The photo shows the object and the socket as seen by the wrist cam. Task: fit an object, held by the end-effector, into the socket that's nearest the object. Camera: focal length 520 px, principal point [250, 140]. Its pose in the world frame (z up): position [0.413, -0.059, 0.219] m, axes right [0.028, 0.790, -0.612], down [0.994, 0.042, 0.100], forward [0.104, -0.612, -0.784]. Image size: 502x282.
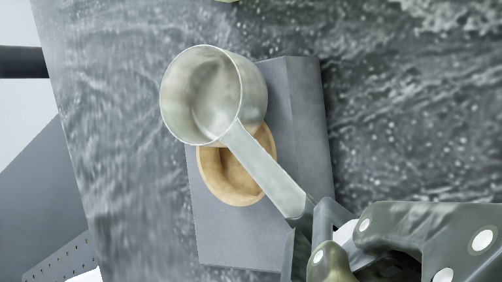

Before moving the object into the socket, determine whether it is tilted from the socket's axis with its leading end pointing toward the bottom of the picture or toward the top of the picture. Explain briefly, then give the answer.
Leading end at [229, 101]
20 mm back along its center line: [204, 96]
If it were straight, that would be at [199, 103]
The difference has a component of 6.3 px toward the top of the picture
At about 2.37 px/mm, that's 6.3 / 2.37 = 2.7 mm
Its tail end leans asin(2.7 / 20) = 8° that way, so its leading end points toward the bottom of the picture
Answer: Down
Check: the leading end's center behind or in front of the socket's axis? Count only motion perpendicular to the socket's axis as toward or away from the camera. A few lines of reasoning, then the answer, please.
Leading end at [229, 101], socket at [233, 154]
Gap along the axis ≈ 8.6 mm
Pushed straight in, it lands at [241, 100]
Its miss has a component of 14.5 px toward the viewer
Scale that way ≈ 1.63 px/mm
Offset = 14.5 / 1.63 = 8.9 mm
Answer: In front
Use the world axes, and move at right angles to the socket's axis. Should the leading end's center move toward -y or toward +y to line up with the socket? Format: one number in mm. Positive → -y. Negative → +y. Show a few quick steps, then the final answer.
Move toward the bottom of the picture ≈ 25.1 mm, along [0.99, 0.12, 0.00]
Move away from the viewer ≈ 8.9 mm, along [0.12, -0.99, 0.00]
y: 25.1 × 0.12 + 8.9 × -0.99 = -5.8 mm
Answer: 5.8
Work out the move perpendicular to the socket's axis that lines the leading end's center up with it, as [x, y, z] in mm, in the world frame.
[26.0, -5.7, 0.0]
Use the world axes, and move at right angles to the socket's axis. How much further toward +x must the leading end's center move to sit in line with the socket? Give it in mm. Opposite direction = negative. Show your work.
Move toward the bottom of the picture ≈ 25.1 mm, along [0.99, 0.12, 0.00]
Move away from the viewer ≈ 8.9 mm, along [0.12, -0.99, 0.00]
x: 25.1 × 0.99 + 8.9 × 0.12 = 25.9 mm
Answer: 25.9
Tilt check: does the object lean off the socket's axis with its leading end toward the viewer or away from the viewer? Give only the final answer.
Away
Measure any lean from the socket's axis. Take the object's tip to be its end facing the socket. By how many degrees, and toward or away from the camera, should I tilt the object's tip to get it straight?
8 degrees, toward the camera.
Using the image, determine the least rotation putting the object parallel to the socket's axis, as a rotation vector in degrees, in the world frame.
[7, 9, 0]
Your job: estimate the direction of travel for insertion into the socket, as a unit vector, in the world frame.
[0.00, 0.00, -1.00]
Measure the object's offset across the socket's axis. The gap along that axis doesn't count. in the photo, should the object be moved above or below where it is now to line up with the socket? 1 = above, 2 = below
2
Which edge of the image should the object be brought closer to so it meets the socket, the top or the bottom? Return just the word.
bottom
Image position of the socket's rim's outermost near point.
[272, 151]
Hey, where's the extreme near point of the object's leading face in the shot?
[269, 95]
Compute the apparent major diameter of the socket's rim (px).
95 px
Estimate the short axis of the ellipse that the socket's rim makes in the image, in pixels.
73 px
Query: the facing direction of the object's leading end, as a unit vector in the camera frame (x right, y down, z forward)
[0.51, 0.04, 0.86]
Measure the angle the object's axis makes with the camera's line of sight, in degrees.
33°
